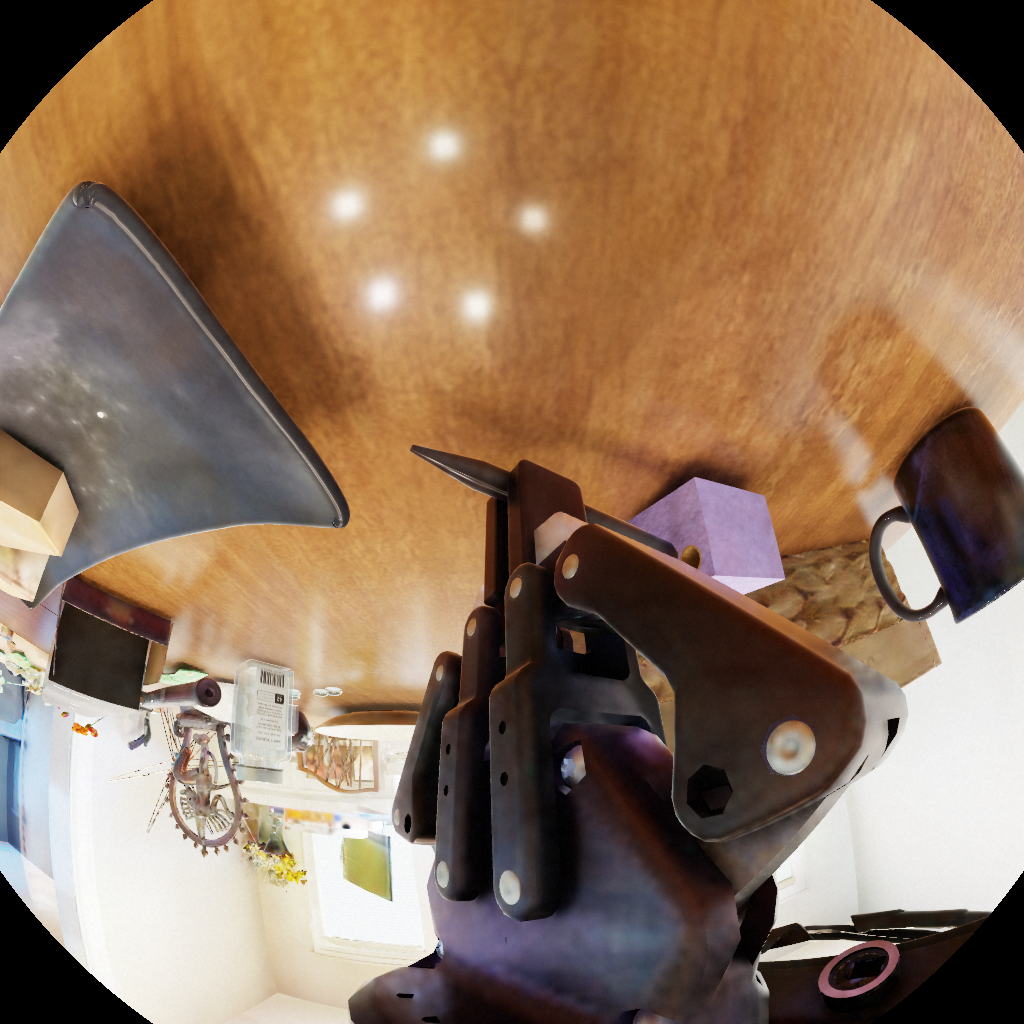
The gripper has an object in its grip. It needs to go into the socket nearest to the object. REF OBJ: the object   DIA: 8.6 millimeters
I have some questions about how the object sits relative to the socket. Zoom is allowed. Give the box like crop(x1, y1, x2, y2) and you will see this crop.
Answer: crop(600, 480, 750, 630)
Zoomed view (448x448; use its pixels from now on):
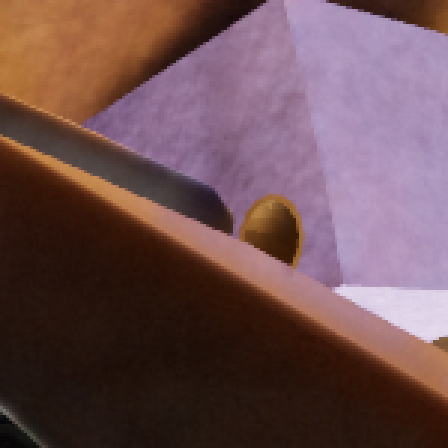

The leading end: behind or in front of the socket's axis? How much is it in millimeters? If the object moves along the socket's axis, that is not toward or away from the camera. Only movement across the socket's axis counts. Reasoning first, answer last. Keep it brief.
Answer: Leading end at [218, 227], socket at [270, 240]
Gap along the axis ≈ 2.6 mm
Pushed straight in, it lands at [232, 228]
Its miss has a component of 38.3 px away from the viewer
Scale that way ≈ 5.55 px/mm
Offset = 38.3 / 5.55 = 6.9 mm
=> 6.9 mm behind

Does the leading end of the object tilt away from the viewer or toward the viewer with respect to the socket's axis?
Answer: Away

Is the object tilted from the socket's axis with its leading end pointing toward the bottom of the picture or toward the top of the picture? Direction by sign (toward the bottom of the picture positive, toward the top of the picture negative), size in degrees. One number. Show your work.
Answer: Leading end at [218, 227]
30 mm back along its center line: [45, 154]
If it were straight, that would be at [26, 208]
The difference has a component of 55.7 px toward the top of the picture
At about 8.94 px/mm, that's 55.7 / 8.94 = 6.2 mm
Its tail end leans asin(6.2 / 30) = 12° that way, so its leading end points toward the bottom of the picture
=> 12
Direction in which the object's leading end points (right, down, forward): [0.86, 0.33, 0.40]
